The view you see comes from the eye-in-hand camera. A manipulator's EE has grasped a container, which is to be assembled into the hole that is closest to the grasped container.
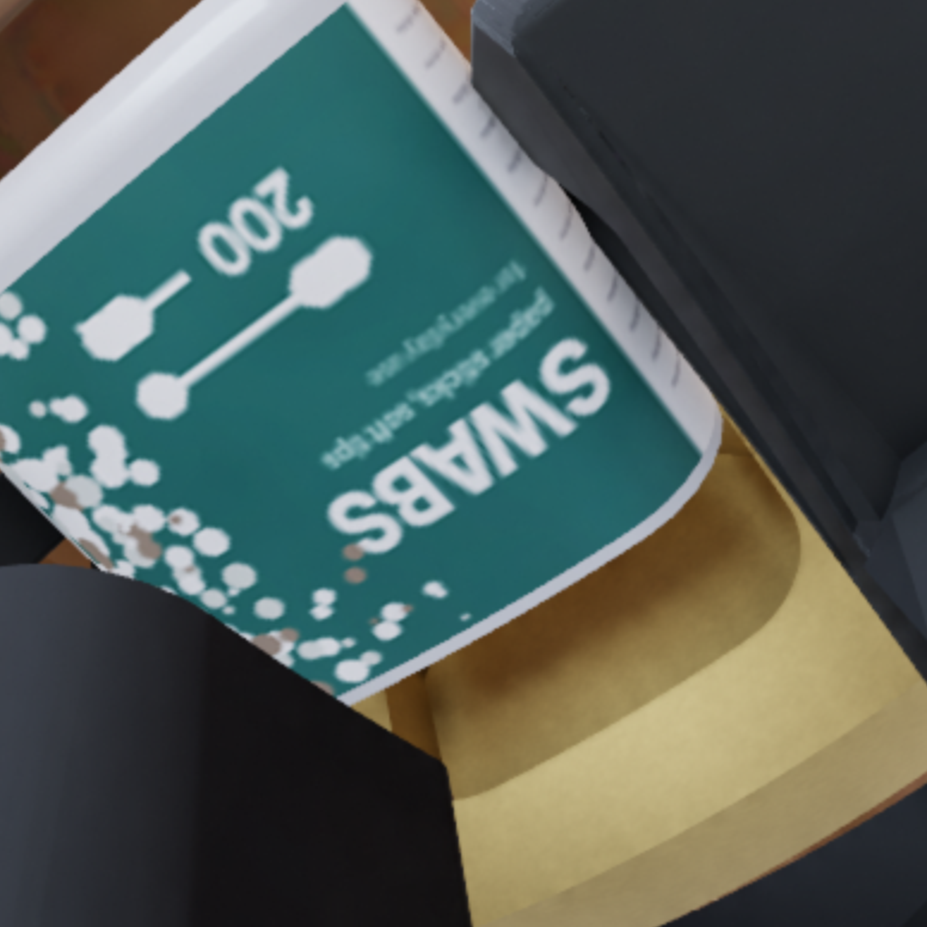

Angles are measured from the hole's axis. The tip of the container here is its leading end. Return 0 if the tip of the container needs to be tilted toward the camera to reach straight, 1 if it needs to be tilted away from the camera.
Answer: 1

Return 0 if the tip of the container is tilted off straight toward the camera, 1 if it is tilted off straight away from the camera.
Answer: 0

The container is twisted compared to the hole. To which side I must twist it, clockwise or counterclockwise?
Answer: Counterclockwise

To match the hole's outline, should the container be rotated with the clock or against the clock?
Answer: against

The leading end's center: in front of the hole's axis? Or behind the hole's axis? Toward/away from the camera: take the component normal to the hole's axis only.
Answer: In front

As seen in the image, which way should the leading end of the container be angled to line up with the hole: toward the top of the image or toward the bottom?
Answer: top

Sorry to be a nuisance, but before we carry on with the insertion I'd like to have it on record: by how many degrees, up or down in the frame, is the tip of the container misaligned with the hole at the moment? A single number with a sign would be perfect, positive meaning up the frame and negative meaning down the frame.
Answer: -5.9°

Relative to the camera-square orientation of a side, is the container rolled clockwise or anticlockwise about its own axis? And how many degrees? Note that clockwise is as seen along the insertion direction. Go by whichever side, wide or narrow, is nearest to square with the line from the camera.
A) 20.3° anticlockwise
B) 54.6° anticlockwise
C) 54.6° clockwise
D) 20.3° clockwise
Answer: D

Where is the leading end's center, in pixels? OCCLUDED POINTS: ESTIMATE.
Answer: [470, 521]

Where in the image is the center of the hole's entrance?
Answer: [569, 604]

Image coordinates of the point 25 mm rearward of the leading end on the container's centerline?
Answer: [333, 374]

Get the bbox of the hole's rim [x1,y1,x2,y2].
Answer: [378, 413, 798, 798]

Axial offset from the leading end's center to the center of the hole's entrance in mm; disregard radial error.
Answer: 27 mm

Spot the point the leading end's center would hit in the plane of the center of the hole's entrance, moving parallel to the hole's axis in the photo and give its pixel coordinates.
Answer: [585, 614]

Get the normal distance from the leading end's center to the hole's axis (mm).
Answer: 3
